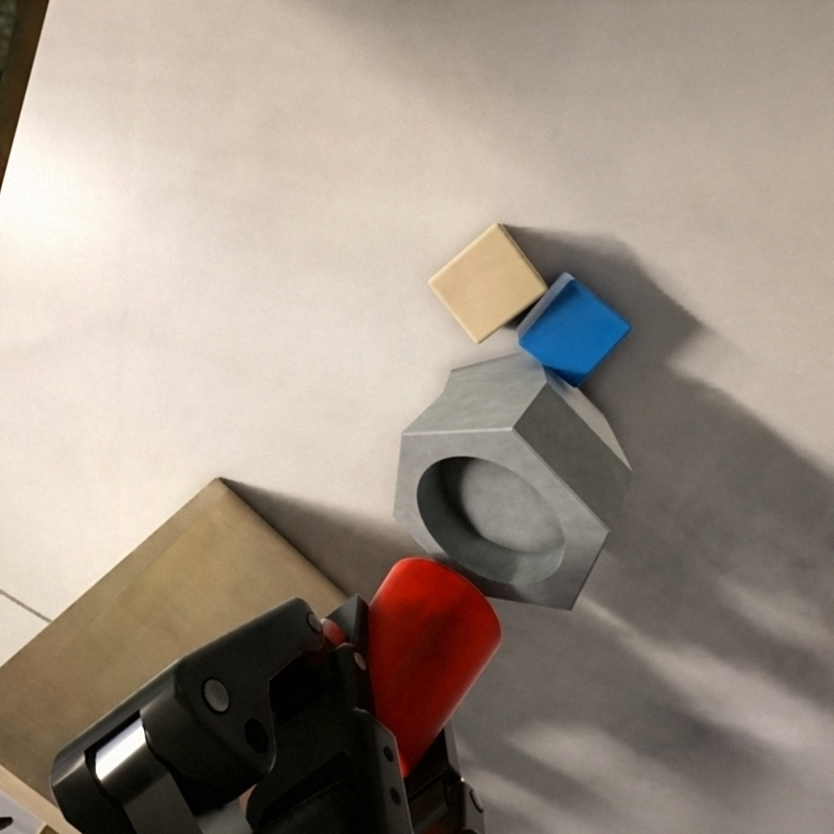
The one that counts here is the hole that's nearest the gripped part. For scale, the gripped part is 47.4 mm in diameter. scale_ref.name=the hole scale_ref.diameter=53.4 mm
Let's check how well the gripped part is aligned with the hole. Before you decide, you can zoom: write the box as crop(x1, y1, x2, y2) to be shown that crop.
crop(290, 340, 650, 700)
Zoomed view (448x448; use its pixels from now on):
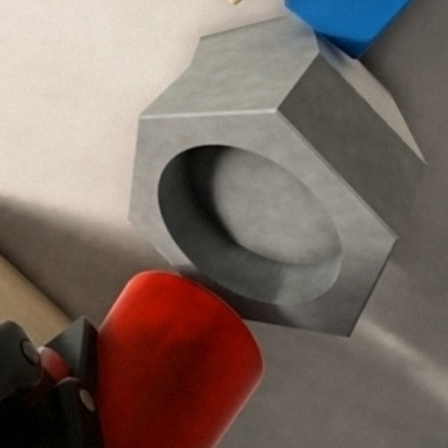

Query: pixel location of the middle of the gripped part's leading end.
[193, 329]

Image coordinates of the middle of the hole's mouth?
[243, 228]

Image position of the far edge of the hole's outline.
[211, 278]

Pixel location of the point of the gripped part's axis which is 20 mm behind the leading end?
[157, 382]

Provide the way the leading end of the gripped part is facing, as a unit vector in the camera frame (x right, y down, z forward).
[0.54, -0.51, 0.67]

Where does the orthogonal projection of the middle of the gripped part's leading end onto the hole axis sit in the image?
[229, 248]

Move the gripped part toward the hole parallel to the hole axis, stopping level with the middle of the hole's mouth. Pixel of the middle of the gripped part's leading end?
[206, 308]

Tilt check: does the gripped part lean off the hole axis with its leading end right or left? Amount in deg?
1° right

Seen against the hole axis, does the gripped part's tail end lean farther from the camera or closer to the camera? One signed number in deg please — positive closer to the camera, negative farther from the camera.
-3

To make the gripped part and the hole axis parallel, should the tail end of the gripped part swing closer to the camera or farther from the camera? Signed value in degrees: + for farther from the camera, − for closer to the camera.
-3

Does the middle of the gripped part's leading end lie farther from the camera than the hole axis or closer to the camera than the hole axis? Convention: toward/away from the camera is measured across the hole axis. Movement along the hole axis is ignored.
Farther

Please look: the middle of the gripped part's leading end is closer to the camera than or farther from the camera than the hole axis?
Farther
